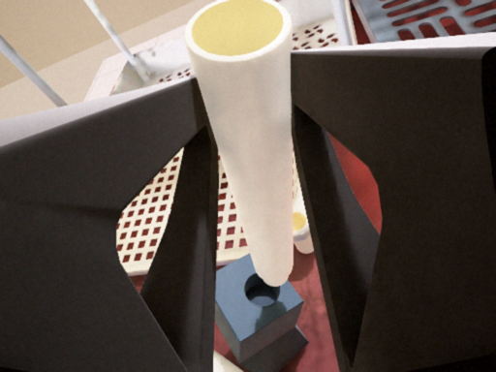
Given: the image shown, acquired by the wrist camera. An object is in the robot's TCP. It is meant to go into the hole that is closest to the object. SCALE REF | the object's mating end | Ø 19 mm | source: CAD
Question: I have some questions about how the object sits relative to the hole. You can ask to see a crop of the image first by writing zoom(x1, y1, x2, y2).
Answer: zoom(180, 140, 370, 330)
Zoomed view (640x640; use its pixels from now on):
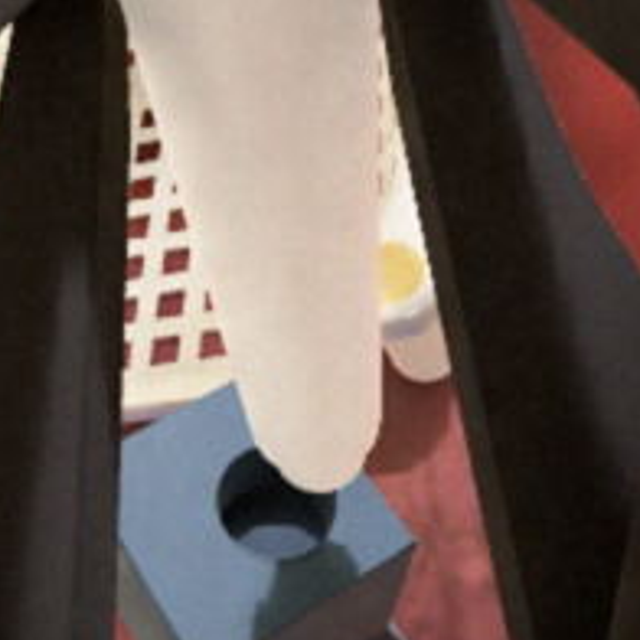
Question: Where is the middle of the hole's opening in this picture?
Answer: (276, 499)
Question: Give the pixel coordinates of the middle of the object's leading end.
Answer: (319, 444)
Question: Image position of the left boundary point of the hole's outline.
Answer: (216, 489)
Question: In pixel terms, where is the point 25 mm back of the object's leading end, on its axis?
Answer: (310, 387)
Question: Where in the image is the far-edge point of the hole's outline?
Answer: (285, 445)
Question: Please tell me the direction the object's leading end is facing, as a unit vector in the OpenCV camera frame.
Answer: [0.11, 0.52, 0.84]
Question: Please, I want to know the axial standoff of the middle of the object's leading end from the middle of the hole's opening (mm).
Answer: 24.3
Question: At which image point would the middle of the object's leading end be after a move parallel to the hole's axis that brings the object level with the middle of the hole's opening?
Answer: (307, 511)
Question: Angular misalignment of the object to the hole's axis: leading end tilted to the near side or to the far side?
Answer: far side
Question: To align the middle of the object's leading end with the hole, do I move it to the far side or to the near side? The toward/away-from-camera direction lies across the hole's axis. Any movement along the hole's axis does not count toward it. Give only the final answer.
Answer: far side
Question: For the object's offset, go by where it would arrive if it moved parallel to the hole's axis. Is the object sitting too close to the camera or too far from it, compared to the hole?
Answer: Too close
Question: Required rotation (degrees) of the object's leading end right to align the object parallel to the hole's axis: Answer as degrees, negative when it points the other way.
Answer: -6
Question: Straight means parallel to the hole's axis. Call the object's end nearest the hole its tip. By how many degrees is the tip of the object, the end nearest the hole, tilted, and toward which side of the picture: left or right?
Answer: 6° to the right
